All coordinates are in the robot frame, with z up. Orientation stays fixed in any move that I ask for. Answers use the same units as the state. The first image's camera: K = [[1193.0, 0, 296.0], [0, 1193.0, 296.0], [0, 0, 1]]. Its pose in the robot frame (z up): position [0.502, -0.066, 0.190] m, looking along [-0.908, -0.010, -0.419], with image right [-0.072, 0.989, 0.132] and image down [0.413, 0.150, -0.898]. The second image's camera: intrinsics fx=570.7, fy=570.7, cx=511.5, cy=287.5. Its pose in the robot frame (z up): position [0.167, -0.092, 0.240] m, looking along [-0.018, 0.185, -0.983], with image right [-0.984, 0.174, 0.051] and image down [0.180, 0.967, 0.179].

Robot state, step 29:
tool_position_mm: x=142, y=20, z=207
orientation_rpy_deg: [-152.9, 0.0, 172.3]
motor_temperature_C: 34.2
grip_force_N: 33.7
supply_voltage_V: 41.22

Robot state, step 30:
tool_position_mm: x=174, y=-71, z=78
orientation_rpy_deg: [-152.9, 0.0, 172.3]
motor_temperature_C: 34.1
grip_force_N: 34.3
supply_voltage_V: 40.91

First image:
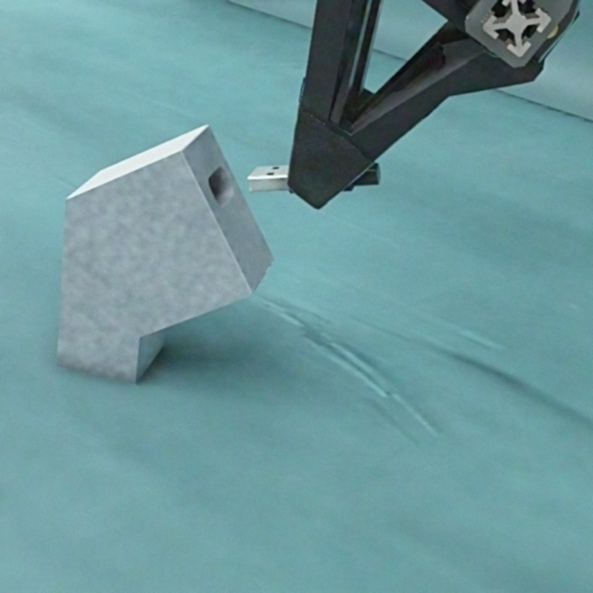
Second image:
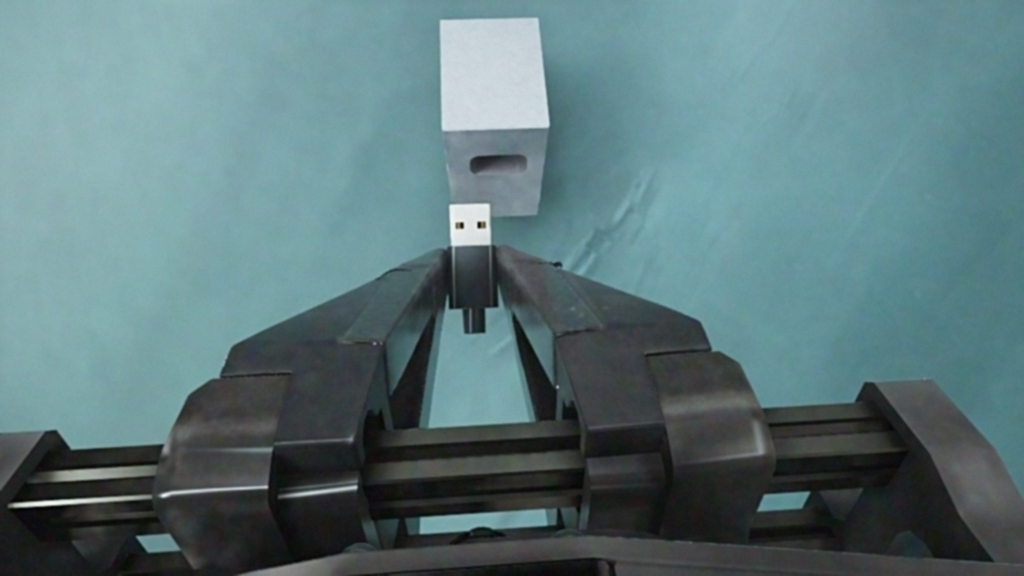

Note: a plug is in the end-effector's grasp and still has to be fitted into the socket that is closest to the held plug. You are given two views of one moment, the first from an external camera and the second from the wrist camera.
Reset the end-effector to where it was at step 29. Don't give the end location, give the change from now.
x=-32, y=91, z=129
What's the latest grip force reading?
34.3 N
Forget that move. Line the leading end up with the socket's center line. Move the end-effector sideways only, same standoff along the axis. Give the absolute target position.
x=165, y=-70, z=78
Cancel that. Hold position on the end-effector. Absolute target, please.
x=174, y=-71, z=78
